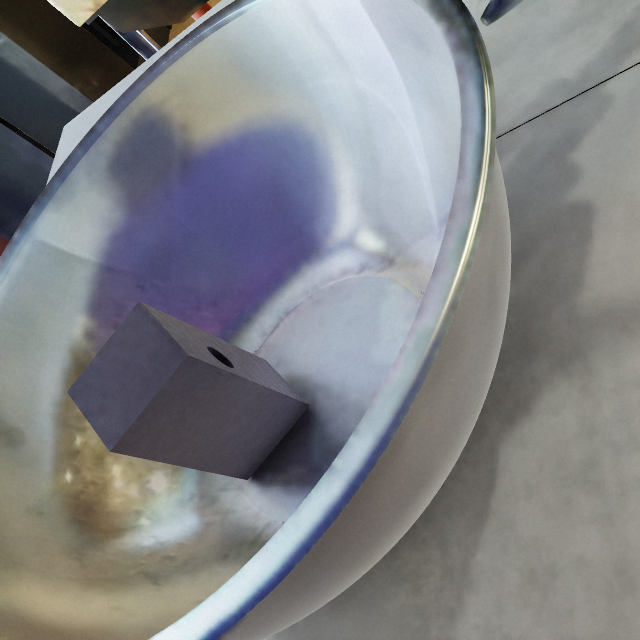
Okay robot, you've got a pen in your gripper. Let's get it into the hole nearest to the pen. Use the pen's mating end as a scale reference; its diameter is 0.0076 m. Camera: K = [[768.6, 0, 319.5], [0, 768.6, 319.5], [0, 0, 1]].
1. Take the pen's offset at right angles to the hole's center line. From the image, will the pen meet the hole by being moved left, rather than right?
No
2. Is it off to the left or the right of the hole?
left
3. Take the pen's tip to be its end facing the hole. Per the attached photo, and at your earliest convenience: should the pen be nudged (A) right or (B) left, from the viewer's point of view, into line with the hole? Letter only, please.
A
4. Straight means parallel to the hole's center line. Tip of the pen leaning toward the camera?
Yes
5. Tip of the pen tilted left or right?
Left
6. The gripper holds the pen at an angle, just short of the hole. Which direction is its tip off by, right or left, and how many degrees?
Left, 4 degrees
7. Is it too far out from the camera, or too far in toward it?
Too far in toward the camera, 3.6 mm.
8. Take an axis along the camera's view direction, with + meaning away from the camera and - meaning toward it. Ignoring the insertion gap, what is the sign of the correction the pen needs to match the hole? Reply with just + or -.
+
